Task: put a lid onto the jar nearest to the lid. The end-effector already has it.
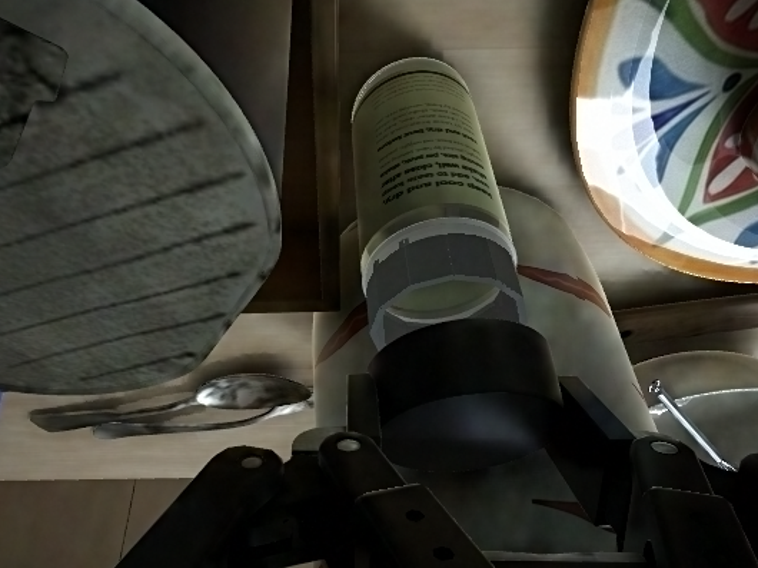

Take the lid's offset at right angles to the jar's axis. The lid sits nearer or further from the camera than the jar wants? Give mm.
Further, 2.5 mm.

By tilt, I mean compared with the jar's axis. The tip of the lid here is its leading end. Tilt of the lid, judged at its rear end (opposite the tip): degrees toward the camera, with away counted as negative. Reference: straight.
-4.2°

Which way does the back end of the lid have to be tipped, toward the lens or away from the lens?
Toward the lens

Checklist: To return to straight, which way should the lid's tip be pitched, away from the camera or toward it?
The tip should be pitched 4.2° away from the camera.
